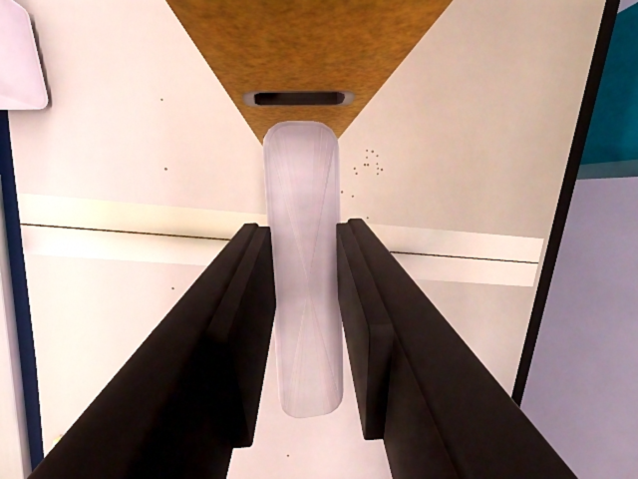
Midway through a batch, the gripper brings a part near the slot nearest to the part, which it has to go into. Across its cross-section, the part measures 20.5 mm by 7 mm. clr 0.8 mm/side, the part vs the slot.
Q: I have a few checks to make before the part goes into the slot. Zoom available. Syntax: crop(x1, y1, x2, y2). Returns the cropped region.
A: crop(120, 80, 460, 420)
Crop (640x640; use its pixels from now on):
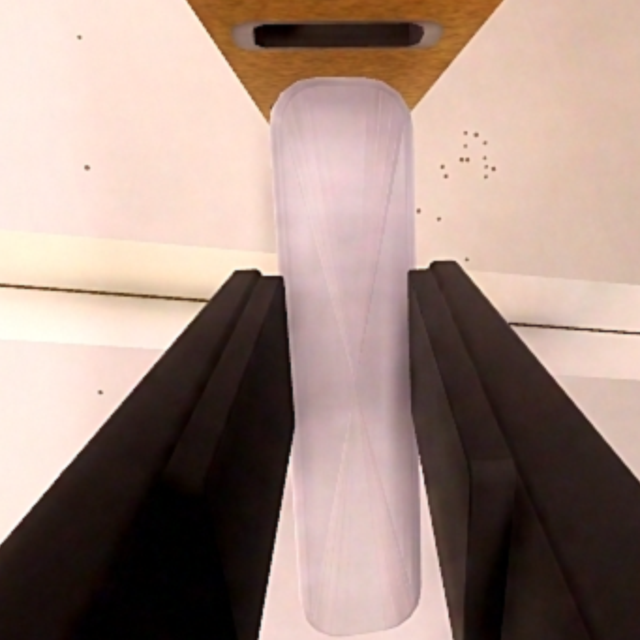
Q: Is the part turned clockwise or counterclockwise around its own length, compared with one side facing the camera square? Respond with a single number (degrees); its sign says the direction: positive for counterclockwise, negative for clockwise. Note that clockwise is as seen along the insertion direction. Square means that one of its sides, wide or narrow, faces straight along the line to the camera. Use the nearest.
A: -5
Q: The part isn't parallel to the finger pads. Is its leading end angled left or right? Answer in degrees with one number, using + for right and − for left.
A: 1
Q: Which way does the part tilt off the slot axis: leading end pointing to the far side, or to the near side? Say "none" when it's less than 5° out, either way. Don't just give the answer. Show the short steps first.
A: If it were straight, the part would be seen about 76° from end-on
It's seen about 76° from end-on
Its back end leans 76 - 76 = 0°
Answer: none
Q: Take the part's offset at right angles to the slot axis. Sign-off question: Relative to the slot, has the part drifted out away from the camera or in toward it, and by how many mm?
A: Out away from the camera, 5.1 mm
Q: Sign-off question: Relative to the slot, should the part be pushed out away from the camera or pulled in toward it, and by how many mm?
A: In toward the camera, 5.1 mm
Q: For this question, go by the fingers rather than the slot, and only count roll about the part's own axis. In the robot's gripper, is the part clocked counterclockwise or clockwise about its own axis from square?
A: Clockwise
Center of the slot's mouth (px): (338, 36)
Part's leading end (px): (340, 78)
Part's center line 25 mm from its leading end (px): (347, 256)
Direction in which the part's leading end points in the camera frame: [-0.03, -0.98, -0.17]
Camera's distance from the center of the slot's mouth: 7.2 cm
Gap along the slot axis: 3.8 mm
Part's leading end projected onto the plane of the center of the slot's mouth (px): (338, 48)
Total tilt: 1°
